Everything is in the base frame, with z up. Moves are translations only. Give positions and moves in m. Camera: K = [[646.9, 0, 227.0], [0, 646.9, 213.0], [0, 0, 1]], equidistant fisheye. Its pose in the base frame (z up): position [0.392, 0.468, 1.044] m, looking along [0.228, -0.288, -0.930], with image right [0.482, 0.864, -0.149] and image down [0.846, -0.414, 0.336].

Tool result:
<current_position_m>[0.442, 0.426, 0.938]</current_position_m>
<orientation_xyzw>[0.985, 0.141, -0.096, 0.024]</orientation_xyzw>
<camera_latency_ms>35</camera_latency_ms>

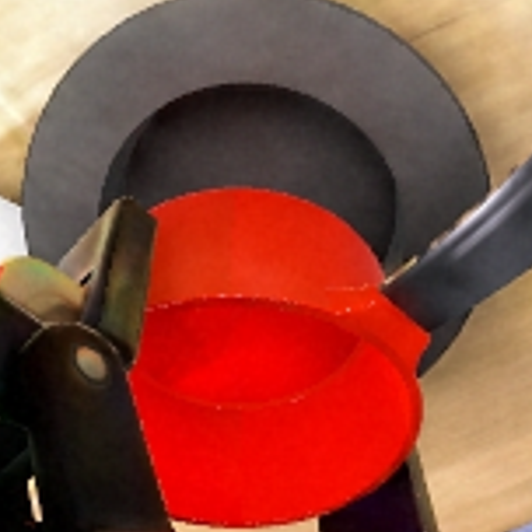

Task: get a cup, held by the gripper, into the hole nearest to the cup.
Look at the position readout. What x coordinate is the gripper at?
0.442
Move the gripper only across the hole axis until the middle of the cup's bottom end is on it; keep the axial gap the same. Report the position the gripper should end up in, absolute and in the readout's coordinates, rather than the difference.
[0.431, 0.433, 0.938]
